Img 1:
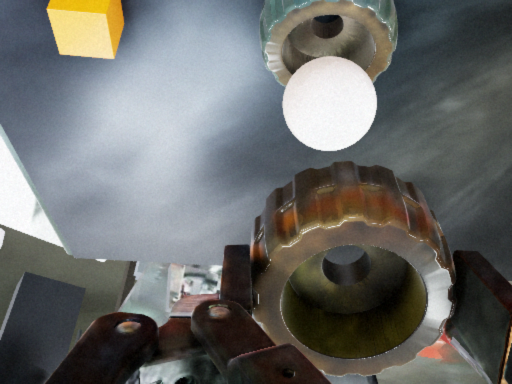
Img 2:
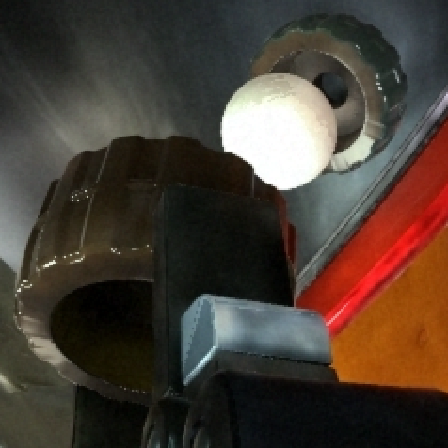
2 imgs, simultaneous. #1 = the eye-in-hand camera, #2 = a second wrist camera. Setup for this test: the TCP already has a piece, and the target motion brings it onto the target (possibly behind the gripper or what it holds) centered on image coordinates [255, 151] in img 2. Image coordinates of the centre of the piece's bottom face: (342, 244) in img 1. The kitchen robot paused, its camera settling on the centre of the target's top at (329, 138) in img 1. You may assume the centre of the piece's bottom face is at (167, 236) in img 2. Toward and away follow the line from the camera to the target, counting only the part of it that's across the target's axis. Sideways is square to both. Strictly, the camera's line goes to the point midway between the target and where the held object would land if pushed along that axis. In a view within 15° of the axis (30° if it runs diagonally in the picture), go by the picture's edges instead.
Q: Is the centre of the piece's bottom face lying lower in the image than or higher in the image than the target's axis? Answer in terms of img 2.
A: lower
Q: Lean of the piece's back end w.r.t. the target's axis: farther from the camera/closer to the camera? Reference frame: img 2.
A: closer
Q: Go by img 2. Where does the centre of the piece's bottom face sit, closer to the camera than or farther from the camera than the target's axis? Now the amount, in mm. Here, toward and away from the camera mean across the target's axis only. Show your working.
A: Img 2: leading end at (167, 236), target at (255, 151)
Img 1: leading end at (342, 244), target at (329, 138)
Let g be the gap along the axis, d the offset away from img 2's camera, and s the offset downward in img 2
s ≈ 2.3 mm
In img 2 it looks 29.2 mm out along the axis: 0.55 g + 0.84 d - 0.01 s = 29.2
In img 1 it looks 5.0 mm across the axis (right is positive): 0.93 d + 0.38 s = 5.0
Solving: g = 46.4 mm, d = 4.4 mm
So: farther, 4.4 mm
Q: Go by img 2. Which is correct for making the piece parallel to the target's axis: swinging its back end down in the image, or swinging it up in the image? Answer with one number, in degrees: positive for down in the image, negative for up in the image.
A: -27
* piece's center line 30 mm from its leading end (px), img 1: (352, 301)
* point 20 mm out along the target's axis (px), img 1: (328, 180)
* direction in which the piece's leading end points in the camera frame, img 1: [0.05, -0.46, 0.89]
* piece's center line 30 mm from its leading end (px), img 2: (147, 338)
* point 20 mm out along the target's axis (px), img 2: (223, 177)
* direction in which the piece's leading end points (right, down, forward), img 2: [0.18, -0.68, 0.71]
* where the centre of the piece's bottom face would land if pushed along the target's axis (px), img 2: (250, 165)
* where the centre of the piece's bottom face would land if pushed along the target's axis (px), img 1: (342, 138)
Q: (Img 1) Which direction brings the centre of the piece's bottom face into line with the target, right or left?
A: left
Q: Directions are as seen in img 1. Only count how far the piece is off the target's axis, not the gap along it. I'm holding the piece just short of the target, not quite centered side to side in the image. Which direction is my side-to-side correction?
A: Leftward.
